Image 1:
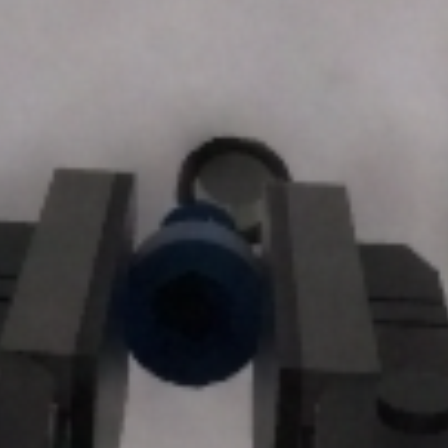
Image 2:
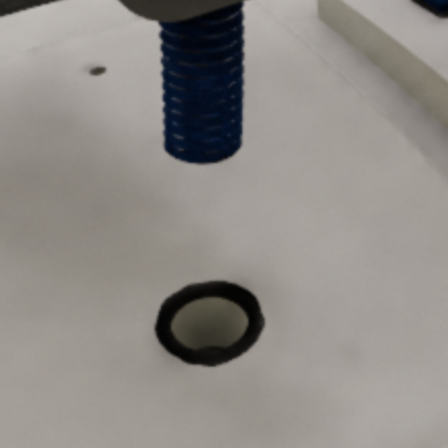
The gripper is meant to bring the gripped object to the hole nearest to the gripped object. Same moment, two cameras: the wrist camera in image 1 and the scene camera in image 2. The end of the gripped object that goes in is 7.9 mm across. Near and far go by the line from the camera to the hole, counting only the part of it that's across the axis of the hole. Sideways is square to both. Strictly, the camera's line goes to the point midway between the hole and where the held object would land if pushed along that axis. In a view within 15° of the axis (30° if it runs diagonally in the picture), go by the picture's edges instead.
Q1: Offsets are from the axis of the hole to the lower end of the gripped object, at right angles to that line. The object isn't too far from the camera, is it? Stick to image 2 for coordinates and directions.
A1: Yes, it is.

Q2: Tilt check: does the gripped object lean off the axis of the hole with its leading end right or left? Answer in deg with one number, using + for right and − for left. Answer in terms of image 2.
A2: -7

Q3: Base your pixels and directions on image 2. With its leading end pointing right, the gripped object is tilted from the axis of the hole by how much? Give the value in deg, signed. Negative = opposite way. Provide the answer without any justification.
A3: -7
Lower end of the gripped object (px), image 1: (198, 240)
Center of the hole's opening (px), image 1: (235, 192)
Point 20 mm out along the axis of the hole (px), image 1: (231, 255)
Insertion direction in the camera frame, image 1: [0.05, -0.17, 0.98]
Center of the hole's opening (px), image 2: (209, 320)
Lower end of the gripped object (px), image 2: (202, 143)
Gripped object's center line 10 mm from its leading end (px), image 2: (202, 48)
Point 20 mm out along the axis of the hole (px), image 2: (198, 170)
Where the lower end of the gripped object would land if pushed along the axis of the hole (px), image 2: (214, 297)
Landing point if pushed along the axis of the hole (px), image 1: (205, 176)
